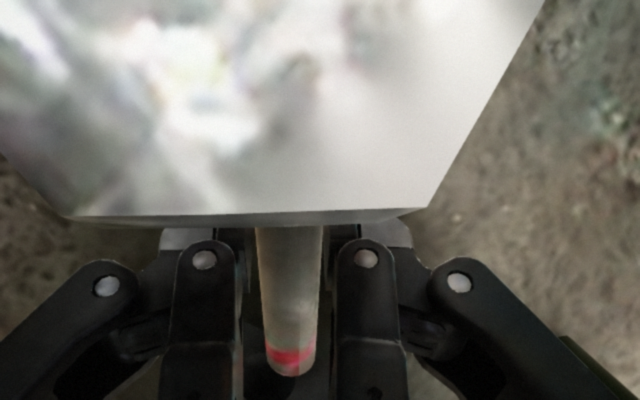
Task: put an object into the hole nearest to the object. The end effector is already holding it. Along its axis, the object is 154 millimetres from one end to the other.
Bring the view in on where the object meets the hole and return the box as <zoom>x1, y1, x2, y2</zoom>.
<zoom>210, 160, 450, 400</zoom>
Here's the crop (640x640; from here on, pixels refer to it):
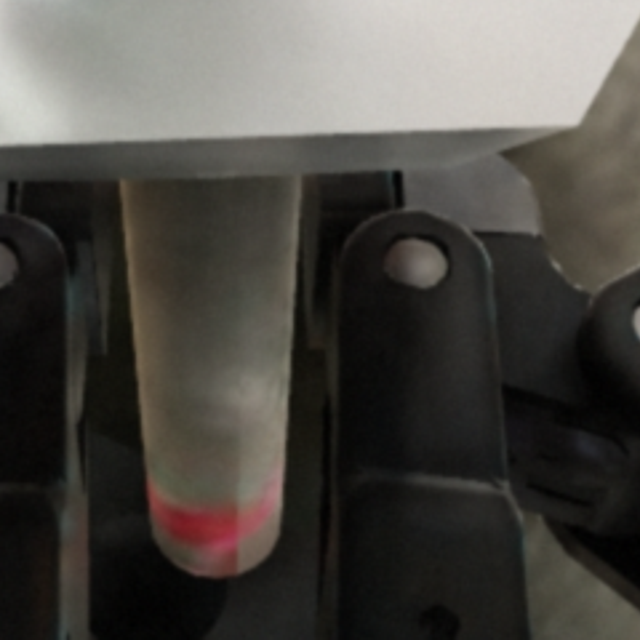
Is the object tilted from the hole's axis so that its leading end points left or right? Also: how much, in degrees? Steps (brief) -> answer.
Leading end at (215, 519)
50 mm back along its center line: (208, 302)
If it were straight, that would be at (252, 297)
The difference has a component of 43.4 px left
At about 8.09 px/mm, that's 43.4 / 8.09 = 5.4 mm
Its tail end leans asin(5.4 / 50) = 6° that way, so its leading end points right
So: right, 6°
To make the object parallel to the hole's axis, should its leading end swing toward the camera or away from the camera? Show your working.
If it were straight, the object would be seen about 32° from end-on
It's seen about 31° from end-on
Its tail end leans 32 - 31 = 1° toward the camera, so its leading end points away from the camera
So: toward
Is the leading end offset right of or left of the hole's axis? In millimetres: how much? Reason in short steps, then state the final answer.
Leading end at (215, 519), hole at (148, 581)
Gap along the axis ≈ 1.0 mm
Pushed straight in, it lands at (215, 523)
Its miss has a component of 57.9 px right
Scale that way ≈ 6.9 px/mm
Offset = 57.9 / 6.9 = 8.4 mm
So: right, 8.4 mm
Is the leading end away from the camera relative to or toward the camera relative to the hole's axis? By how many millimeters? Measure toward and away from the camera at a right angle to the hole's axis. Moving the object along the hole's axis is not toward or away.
away, 10.7 mm
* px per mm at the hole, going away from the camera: 6.5
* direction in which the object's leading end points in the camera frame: [-0.02, 0.74, 0.68]
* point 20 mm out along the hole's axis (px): (157, 503)
